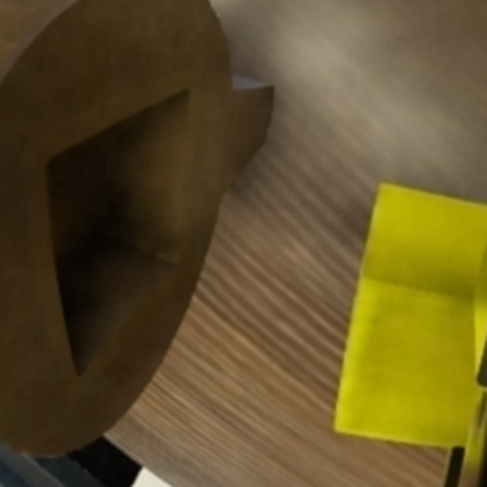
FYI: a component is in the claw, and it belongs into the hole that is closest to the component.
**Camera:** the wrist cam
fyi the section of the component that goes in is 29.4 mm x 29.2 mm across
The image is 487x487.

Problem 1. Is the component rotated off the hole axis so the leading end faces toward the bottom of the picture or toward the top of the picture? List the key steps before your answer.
Leading end at [354, 302]
10 mm back along its center line: [417, 315]
If it were straight, that would be at [416, 320]
The difference has a component of 5.0 px toward the top of the picture
At about 6.35 px/mm, that's 5.0 / 6.35 = 0.8 mm
Its back end leans asin(0.8 / 10) = 5° that way, so its leading end points toward the bottom of the picture
So: Down
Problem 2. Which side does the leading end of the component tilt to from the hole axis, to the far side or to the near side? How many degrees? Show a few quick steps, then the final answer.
If it were straight, the component would be seen about 85° from end-on
It's seen about 90° from end-on
Its back end leans 90 - 85 = 5° to the far side, so its leading end points to the near side
So: 5° to the near side
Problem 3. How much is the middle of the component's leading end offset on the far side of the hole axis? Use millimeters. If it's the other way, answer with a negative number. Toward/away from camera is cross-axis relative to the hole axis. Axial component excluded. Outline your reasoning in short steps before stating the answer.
Leading end at [354, 302], hole at [127, 225]
Gap along the axis ≈ 30.8 mm
Pushed straight in, it lands at [179, 243]
Its miss has a component of 54.2 px to the far side
Scale that way ≈ 2.94 px/mm
Offset = 54.2 / 2.94 = 18.4 mm
So: +18.4
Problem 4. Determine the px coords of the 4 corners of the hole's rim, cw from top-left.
[44, 161], [190, 86], [180, 262], [77, 379]
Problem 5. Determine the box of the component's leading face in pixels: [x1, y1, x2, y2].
[331, 179, 380, 433]
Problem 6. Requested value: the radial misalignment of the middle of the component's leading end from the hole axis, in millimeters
18.4
